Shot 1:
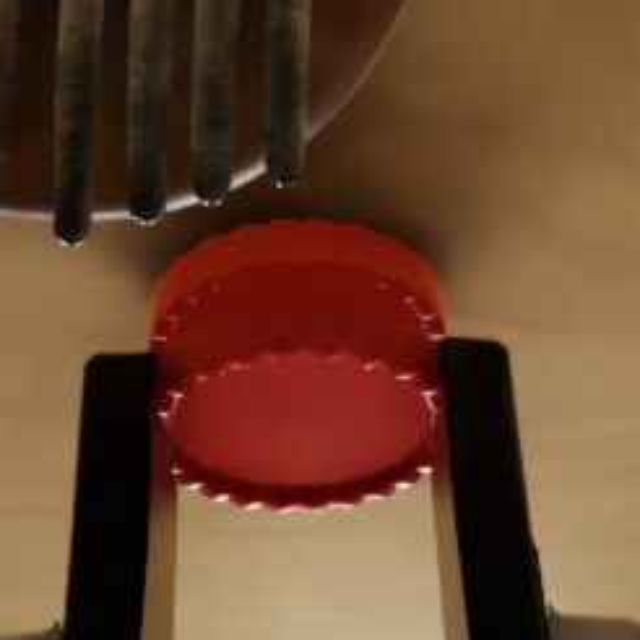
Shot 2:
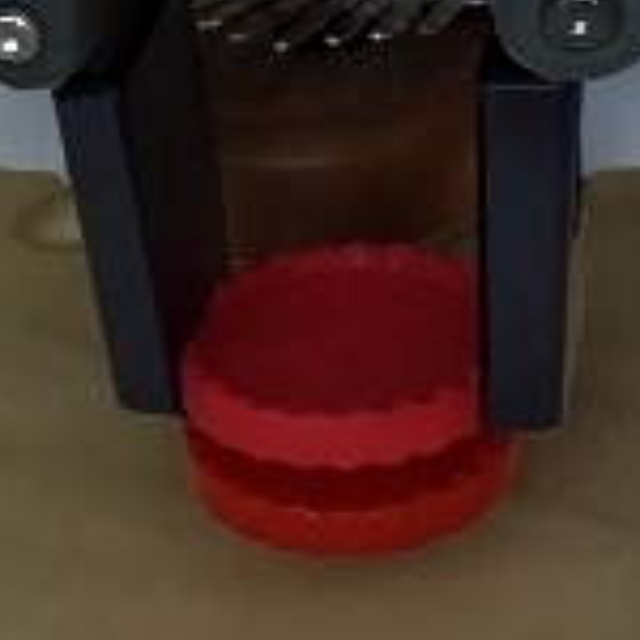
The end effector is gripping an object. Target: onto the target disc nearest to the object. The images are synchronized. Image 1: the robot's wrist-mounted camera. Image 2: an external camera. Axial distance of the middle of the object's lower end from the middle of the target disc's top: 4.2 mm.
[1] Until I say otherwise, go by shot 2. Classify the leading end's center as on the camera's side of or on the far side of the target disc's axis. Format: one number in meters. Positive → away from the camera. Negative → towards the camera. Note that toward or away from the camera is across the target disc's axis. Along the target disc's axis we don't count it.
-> 0.000

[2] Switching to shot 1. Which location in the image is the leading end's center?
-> (300, 389)

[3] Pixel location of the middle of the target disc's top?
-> (298, 354)

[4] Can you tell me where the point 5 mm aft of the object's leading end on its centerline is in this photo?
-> (300, 431)

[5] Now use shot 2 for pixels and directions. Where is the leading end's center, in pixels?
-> (344, 375)

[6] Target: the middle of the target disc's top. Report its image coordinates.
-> (346, 409)

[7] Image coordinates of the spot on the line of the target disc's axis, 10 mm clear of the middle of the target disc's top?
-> (342, 323)

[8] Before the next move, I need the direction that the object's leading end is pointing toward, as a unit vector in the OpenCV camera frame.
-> [0.19, 0.79, 0.58]

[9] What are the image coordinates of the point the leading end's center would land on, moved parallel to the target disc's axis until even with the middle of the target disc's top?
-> (346, 411)

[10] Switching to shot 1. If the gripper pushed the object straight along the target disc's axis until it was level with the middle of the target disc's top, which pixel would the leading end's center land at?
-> (298, 355)
